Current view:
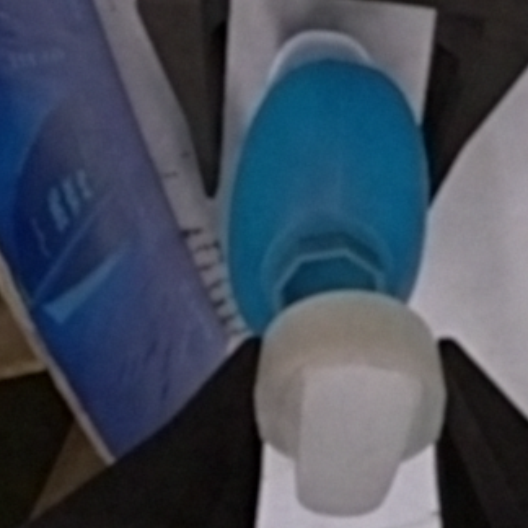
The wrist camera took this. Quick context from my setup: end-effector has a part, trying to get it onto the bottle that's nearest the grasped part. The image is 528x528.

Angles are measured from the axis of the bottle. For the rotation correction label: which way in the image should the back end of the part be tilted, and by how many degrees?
Right, 4.9°
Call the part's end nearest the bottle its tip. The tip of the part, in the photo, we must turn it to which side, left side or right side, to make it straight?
left
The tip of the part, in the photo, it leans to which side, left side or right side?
right
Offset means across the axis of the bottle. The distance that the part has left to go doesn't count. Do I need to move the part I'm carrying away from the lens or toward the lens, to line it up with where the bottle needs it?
I need to move it away from the lens.
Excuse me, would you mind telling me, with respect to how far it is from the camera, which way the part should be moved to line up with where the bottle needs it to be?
Farther from the camera
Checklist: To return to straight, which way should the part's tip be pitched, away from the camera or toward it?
The tip should be pitched 11.5° away from the camera.
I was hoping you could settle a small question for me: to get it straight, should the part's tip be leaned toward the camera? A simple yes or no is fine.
No
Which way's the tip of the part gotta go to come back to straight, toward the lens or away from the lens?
Away
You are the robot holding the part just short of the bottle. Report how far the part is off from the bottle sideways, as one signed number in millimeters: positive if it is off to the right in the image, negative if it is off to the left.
+2.4 mm
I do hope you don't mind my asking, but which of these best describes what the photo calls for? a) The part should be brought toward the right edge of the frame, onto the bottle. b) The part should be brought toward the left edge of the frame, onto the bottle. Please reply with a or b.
b
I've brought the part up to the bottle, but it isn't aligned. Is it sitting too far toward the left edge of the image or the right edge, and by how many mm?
The right edge, 2.4 mm
